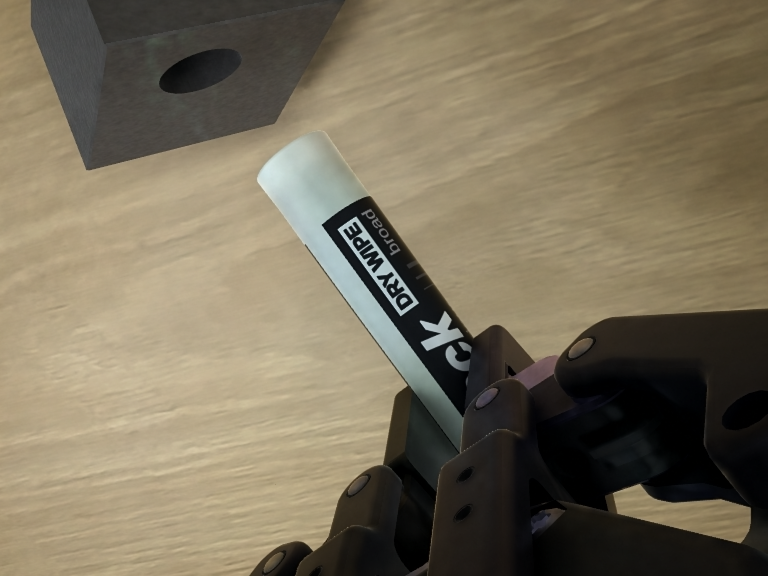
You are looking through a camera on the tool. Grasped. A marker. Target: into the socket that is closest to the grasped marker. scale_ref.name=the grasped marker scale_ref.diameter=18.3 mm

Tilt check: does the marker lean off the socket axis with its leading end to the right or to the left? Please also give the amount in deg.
Left, 13.2°

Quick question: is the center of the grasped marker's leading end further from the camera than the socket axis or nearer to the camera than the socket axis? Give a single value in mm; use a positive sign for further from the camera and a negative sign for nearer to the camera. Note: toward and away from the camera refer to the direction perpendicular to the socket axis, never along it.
-3.3

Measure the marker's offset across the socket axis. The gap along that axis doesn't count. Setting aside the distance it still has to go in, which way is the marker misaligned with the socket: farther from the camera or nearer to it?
Nearer
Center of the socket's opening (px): [201, 71]
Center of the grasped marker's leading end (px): [290, 156]
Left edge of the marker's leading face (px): [256, 179]
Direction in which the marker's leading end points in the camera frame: [-0.59, -0.80, 0.10]
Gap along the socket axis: 26.6 mm
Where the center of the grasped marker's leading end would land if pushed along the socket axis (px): [245, 47]
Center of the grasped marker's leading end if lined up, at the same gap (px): [244, 179]
